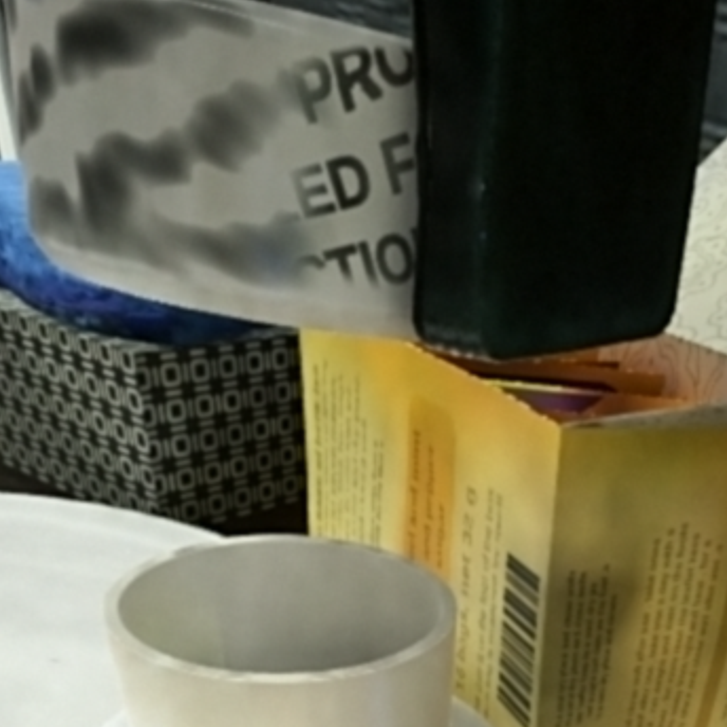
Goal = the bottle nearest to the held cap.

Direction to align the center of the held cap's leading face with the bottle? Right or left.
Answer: left

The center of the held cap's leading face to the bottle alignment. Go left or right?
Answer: left

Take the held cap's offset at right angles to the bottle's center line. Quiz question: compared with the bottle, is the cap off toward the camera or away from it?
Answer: Away from it

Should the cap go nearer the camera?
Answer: Yes

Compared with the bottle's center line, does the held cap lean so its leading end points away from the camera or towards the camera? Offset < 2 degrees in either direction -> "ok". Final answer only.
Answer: towards

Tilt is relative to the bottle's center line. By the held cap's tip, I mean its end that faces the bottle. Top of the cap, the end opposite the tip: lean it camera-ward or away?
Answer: Camera-ward

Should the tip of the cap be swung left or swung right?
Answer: It should be swung right.

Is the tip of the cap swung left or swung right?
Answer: It's swung left.
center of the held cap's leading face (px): (300, 296)
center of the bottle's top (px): (287, 598)
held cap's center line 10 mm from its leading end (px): (303, 149)
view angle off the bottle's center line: 66 degrees
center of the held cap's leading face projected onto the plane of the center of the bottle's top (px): (318, 577)
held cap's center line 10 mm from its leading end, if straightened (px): (291, 147)
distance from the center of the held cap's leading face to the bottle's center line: 5.5 mm
